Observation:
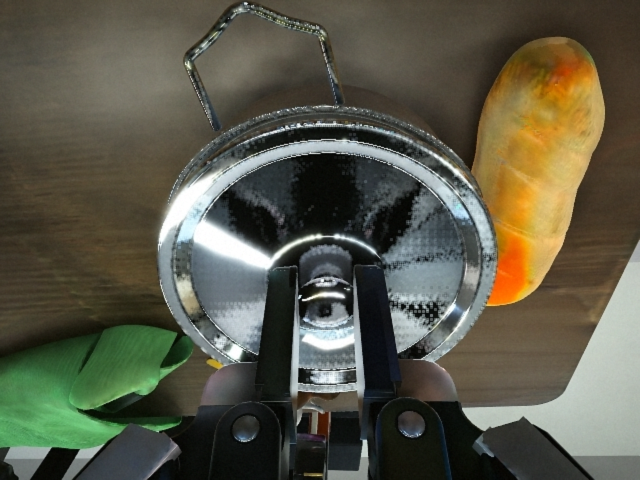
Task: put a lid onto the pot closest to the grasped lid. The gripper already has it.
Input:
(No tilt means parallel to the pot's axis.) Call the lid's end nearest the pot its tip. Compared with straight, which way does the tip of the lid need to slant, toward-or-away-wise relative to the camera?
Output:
Toward the camera
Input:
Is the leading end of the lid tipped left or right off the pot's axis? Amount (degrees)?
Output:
1.4 deg left
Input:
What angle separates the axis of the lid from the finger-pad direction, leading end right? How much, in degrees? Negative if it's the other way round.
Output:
-0.5
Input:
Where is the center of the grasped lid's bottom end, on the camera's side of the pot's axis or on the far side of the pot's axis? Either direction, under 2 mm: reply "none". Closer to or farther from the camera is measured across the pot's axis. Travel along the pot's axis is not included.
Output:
none
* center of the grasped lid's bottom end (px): (326, 278)
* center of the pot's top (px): (325, 254)
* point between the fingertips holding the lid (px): (327, 289)
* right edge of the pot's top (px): (484, 257)
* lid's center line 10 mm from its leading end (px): (327, 300)
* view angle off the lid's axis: 38.7 deg
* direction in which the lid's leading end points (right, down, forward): [0.00, -0.55, 0.83]
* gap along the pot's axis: 10.3 mm
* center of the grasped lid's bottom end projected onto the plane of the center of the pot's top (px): (327, 254)
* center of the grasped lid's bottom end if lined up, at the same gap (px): (324, 278)
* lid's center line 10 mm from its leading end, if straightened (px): (326, 304)
